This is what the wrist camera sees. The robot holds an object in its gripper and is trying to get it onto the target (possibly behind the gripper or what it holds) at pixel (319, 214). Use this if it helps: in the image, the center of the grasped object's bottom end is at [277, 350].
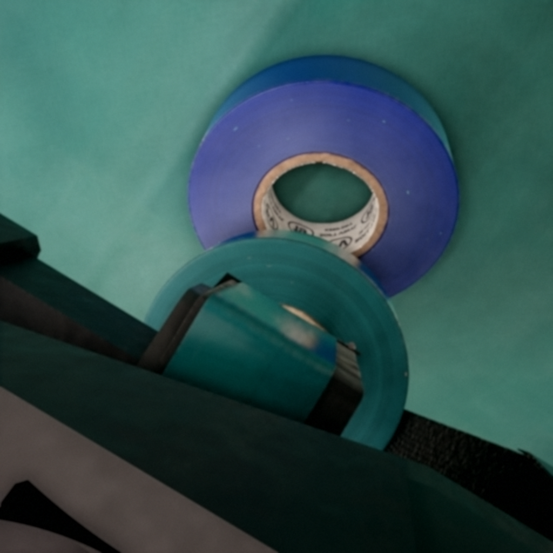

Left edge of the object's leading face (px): [160, 332]
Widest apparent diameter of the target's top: 272 px
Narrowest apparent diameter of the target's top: 230 px
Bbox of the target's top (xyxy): [187, 81, 459, 311]
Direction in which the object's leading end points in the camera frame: [0.12, -0.19, 0.97]
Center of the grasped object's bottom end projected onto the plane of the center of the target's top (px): [285, 300]

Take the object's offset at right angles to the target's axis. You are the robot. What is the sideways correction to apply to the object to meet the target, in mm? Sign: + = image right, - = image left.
+6.8 mm

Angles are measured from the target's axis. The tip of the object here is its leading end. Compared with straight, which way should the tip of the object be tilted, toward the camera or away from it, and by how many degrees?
Toward the camera, 28°

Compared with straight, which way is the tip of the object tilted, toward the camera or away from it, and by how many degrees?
Away from the camera, 28°

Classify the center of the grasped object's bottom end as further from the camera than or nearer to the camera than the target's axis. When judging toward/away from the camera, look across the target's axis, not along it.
Further

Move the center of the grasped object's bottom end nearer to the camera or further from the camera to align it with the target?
Nearer
